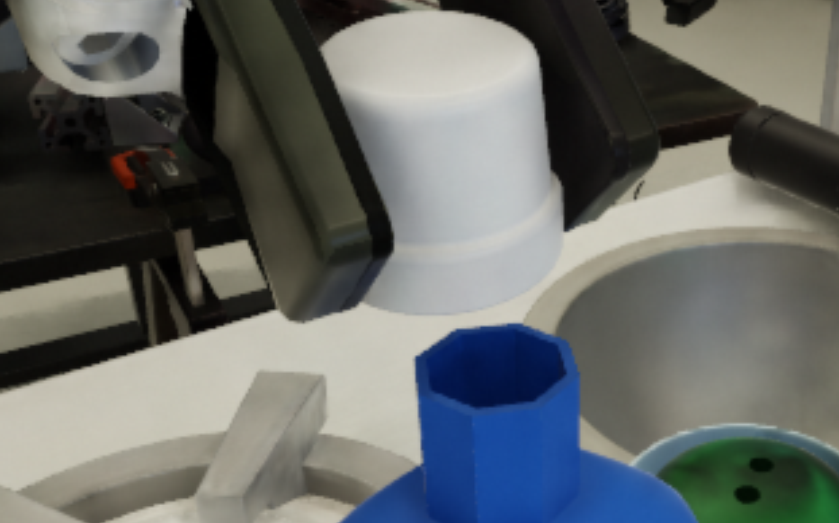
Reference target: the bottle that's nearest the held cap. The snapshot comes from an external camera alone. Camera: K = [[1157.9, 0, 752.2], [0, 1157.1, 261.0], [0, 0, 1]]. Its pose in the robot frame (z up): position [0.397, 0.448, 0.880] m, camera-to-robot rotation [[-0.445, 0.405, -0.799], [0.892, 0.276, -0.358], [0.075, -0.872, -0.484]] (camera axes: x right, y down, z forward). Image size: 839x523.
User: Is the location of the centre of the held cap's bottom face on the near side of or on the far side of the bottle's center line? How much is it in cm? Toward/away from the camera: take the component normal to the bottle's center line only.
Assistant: Near side, 0.5 cm
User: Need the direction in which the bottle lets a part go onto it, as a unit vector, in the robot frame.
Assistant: [0.00, 0.00, -1.00]
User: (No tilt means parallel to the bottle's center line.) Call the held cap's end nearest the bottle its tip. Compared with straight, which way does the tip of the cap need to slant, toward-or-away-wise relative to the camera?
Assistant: Toward the camera
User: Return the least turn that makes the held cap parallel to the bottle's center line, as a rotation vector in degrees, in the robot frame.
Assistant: [3, -6, 0]
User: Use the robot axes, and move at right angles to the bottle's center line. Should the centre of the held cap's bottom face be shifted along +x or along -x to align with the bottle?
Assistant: -x
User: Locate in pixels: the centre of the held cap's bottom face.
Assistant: (445, 245)
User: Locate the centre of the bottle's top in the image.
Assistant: (496, 366)
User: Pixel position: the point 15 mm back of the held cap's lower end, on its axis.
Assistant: (433, 124)
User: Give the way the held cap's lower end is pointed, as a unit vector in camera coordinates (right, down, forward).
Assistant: [-0.08, 0.81, 0.58]
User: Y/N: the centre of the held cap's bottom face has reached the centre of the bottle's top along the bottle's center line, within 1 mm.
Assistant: No
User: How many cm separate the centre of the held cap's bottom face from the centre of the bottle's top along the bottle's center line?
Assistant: 2.0 cm
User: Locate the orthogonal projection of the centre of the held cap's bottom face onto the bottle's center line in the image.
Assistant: (490, 222)
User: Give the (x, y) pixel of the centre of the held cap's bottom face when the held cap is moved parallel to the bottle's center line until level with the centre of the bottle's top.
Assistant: (454, 392)
